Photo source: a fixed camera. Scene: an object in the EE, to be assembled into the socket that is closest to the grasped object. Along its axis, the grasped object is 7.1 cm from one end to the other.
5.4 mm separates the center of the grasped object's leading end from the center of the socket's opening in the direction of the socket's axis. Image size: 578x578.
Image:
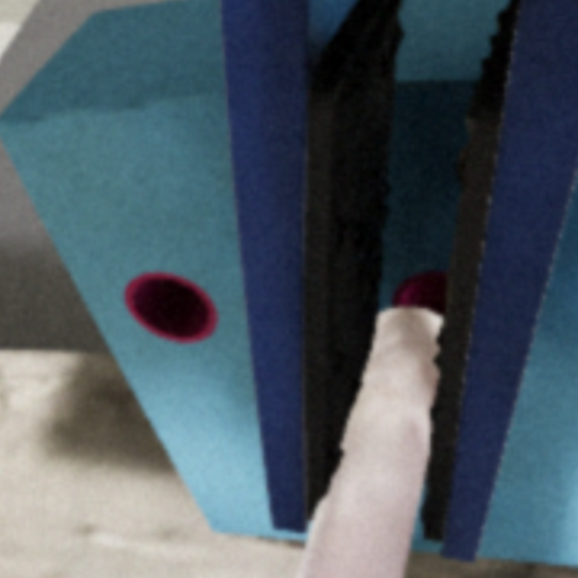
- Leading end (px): (411, 335)
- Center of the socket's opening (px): (447, 310)
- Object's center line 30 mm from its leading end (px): (358, 543)
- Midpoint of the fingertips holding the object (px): (396, 448)
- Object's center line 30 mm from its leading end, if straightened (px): (333, 541)
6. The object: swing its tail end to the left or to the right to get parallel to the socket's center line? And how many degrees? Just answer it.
Left, 5°
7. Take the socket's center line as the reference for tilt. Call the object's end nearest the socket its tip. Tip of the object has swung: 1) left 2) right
1
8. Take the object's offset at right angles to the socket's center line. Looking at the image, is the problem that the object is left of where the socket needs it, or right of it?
It's left of it.
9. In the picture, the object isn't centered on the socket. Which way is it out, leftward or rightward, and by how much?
Leftward, 3 mm
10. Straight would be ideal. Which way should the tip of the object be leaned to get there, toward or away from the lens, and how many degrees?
Toward the lens, 2°
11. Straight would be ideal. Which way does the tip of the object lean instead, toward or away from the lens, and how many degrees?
Away from the lens, 2°
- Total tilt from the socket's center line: 5°
